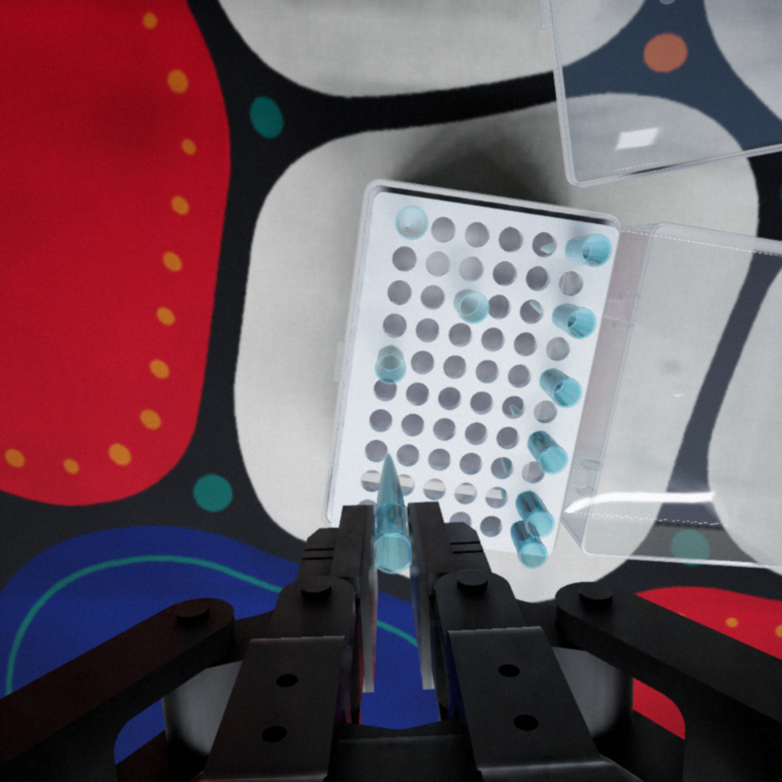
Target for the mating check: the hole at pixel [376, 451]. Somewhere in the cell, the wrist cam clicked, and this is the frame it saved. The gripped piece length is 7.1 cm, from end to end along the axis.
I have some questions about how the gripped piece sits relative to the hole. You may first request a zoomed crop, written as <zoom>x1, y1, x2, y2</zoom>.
<zoom>310, 410, 410, 510</zoom>
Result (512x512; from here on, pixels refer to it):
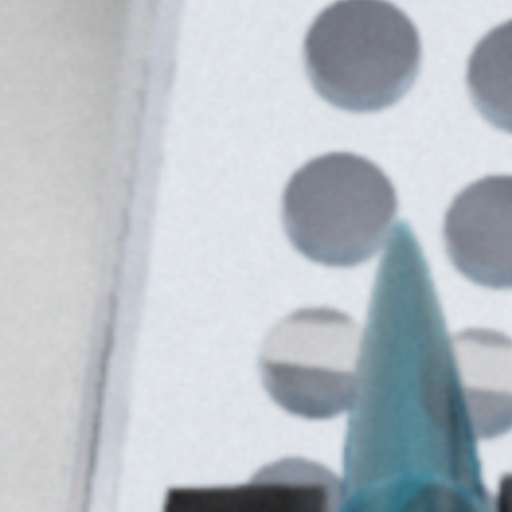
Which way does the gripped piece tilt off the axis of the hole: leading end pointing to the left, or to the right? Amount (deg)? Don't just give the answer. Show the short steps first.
Leading end at [401, 231]
30 mm back along its center line: [408, 397]
If it were straight, that would be at [405, 412]
The difference has a component of 2.9 px to the right
At about 19.38 px/mm, that's 2.9 / 19.38 = 0.1 mm
Its tail end leans asin(0.1 / 30) = 0° that way
So: 0°
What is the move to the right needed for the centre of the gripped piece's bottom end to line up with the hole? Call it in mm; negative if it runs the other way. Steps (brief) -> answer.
Leading end at [401, 231], hole at [339, 209]
Gap along the axis ≈ 16.7 mm
Pushed straight in, it lands at [399, 150]
Its miss has a component of 59.2 px to the right
Scale that way ≈ 15.52 px/mm
Offset = 59.2 / 15.52 = 3.8 mm
So: -3.8
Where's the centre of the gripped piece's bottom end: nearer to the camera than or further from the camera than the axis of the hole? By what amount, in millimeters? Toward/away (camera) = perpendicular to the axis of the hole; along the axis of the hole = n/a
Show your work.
Leading end at [401, 231], hole at [339, 209]
Gap along the axis ≈ 16.7 mm
Pushed straight in, it lands at [399, 150]
Its miss has a component of 58.8 px nearer to the camera
Scale that way ≈ 14.87 px/mm
Offset = 58.8 / 14.87 = 4.0 mm
So: Nearer, 4.0 mm
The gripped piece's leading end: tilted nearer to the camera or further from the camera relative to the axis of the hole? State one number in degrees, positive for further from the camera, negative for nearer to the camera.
2
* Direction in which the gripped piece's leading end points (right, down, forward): [-0.02, -0.19, 0.98]
